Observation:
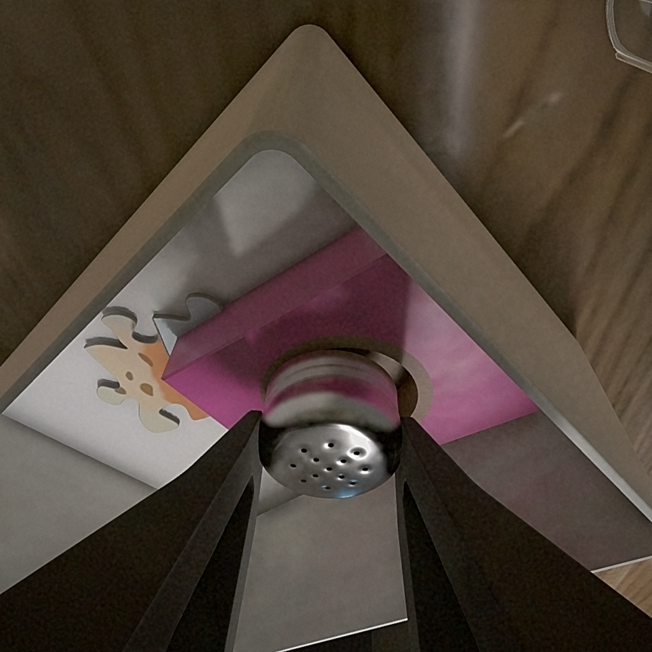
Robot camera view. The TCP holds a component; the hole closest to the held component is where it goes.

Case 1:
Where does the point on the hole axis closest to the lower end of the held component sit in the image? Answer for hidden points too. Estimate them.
(346, 403)
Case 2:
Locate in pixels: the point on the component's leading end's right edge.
(396, 399)
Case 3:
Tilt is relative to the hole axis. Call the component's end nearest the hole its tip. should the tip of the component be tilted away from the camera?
no
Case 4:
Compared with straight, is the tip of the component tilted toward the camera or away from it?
The tip is tilted 2° away from the camera.
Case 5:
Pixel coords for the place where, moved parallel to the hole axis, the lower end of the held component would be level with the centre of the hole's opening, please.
(331, 393)
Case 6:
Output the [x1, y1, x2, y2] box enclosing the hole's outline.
[275, 347, 418, 441]
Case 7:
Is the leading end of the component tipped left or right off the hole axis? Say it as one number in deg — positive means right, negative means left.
0
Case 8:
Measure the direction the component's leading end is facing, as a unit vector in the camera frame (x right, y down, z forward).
[0.03, -0.62, 0.78]
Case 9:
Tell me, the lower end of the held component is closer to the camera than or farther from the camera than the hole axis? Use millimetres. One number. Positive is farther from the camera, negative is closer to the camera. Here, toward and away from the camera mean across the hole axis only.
-2.0
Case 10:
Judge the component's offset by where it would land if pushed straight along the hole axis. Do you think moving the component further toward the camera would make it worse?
Yes
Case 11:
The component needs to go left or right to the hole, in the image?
Right
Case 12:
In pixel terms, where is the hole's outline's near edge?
(348, 347)
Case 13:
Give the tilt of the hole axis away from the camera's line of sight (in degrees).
50°
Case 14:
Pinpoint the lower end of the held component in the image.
(331, 398)
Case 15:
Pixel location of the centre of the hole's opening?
(346, 399)
